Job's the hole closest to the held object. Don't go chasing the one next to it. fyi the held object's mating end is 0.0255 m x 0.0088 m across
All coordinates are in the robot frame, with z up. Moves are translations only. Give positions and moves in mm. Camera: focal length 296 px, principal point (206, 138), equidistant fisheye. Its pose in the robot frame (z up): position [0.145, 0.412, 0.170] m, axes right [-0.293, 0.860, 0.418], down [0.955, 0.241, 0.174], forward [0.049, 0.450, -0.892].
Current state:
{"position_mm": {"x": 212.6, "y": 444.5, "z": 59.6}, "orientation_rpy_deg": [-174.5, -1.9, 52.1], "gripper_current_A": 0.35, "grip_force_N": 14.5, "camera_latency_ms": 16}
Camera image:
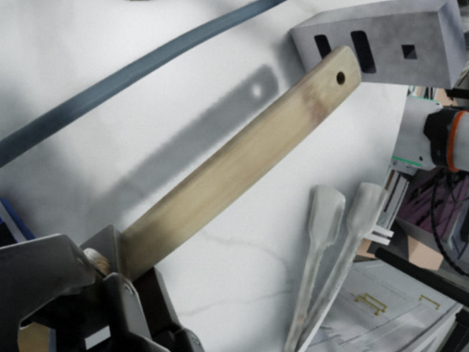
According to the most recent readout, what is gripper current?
0.35 A
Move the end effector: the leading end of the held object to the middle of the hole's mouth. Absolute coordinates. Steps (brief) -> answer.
Now at {"x": 212.6, "y": 444.5, "z": 59.6}
Move by {"x": -10.4, "y": 10.5, "z": -1.3}
x: 212.6 - 10.4 = 202.2
y: 444.5 + 10.5 = 455.0
z: 59.6 - 1.3 = 58.3
=> {"x": 202.2, "y": 455.0, "z": 58.3}
